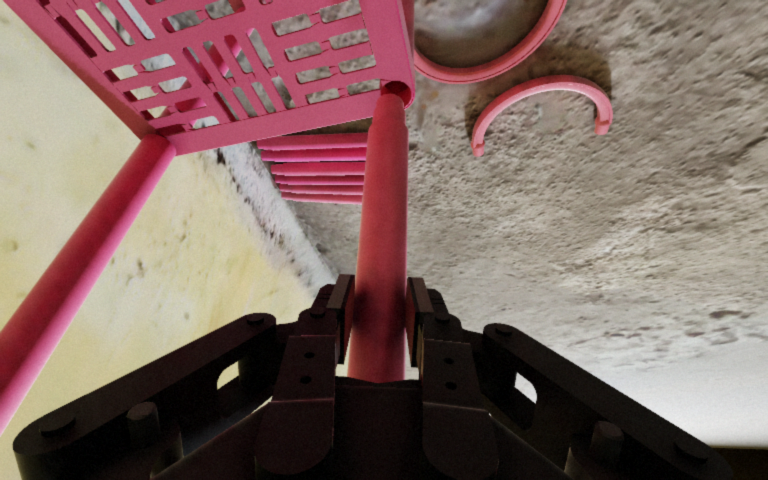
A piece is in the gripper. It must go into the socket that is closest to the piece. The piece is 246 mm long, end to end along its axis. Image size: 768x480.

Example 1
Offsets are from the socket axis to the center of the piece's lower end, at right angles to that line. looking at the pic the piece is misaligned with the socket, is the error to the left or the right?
to the left

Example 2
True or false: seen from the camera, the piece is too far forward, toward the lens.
True

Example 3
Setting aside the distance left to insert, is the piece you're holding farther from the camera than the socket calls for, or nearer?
Nearer

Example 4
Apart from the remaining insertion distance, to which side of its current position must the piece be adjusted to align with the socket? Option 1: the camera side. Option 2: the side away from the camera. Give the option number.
2

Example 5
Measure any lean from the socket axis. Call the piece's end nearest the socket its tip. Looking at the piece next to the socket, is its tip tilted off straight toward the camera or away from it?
Its tip is tilted off toward the camera.
